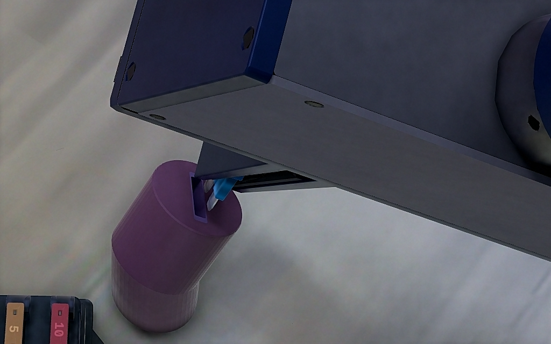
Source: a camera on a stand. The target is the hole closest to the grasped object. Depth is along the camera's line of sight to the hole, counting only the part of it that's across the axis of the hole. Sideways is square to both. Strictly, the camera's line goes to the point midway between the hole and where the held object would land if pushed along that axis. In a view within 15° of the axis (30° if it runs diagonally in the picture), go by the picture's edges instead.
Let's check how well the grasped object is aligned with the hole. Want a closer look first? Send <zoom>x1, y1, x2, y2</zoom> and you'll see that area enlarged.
<zoom>150, 160, 250, 260</zoom>
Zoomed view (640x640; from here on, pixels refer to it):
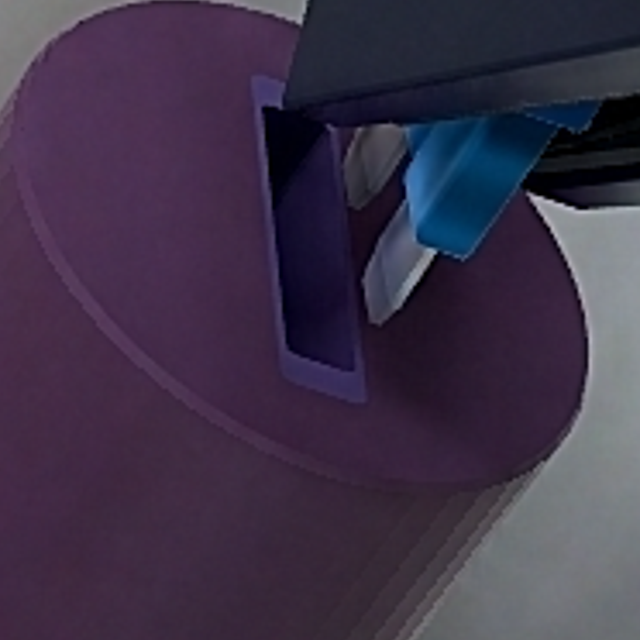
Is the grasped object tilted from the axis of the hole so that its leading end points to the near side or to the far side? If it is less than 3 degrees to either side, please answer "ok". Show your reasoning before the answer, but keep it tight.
If it were straight, the grasped object would be seen about 54° from end-on
It's seen about 59° from end-on
Its tail end leans 59 - 54 = 5° to the far side, so its leading end points to the near side
=> near side
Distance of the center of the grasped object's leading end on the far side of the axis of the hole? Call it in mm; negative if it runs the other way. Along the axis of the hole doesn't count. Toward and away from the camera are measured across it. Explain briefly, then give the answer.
Leading end at (360, 244), hole at (308, 237)
Gap along the axis ≈ 4.4 mm
Pushed straight in, it lands at (320, 300)
Its miss has a component of 45.0 px to the near side
Scale that way ≈ 11.6 px/mm
Offset = 45.0 / 11.6 = 3.9 mm
=> -3.9
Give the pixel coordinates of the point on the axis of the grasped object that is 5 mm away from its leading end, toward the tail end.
(406, 173)
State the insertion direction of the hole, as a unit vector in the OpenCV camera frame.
[-0.49, 0.67, 0.56]
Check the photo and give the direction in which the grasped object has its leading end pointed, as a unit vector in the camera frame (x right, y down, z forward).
[-0.48, 0.73, 0.49]
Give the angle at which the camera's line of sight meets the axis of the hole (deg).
54 degrees
